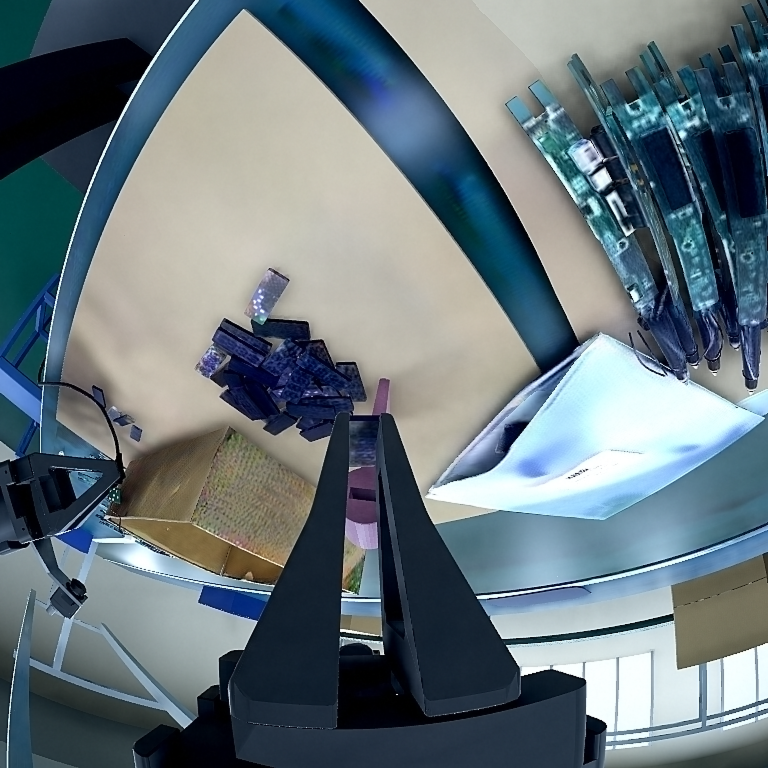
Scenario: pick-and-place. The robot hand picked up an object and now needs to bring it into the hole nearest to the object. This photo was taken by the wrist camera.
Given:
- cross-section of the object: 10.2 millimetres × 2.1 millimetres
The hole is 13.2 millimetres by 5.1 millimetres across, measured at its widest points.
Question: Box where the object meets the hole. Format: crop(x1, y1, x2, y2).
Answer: crop(300, 400, 430, 530)
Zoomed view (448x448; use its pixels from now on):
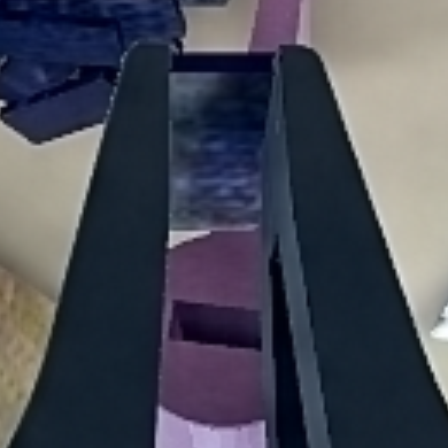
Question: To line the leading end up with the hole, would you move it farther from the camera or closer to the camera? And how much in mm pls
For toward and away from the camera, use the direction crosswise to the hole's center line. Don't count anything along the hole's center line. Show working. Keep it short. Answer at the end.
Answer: Leading end at (206, 221), hole at (226, 326)
Gap along the axis ≈ 22.3 mm
Pushed straight in, it lands at (219, 313)
Its miss has a component of 13.4 px farther from the camera
Scale that way ≈ 7.78 px/mm
Offset = 13.4 / 7.78 = 1.7 mm
Answer: 1.7 mm closer
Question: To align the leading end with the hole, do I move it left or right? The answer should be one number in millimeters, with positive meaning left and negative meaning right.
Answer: -0.6
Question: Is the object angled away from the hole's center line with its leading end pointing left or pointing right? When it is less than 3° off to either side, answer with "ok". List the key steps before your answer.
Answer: Leading end at (206, 221)
20 mm back along its center line: (216, 113)
If it were straight, that would be at (191, 112)
The difference has a component of 24.5 px right
At about 11.32 px/mm, that's 24.5 / 11.32 = 2.2 mm
Its back end leans asin(2.2 / 20) = 6° that way, so its leading end points left
Answer: Left
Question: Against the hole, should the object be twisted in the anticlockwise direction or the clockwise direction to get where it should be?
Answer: clockwise
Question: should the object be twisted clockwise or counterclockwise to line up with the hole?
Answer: clockwise
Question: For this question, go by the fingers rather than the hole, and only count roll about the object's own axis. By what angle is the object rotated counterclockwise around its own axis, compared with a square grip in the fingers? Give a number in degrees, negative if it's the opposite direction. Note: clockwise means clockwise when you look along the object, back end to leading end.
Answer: 2
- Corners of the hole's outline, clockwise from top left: (174, 300), (286, 312), (280, 352), (166, 339)
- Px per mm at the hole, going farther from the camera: 7.8
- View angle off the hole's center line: 24°
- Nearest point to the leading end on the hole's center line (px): (214, 235)
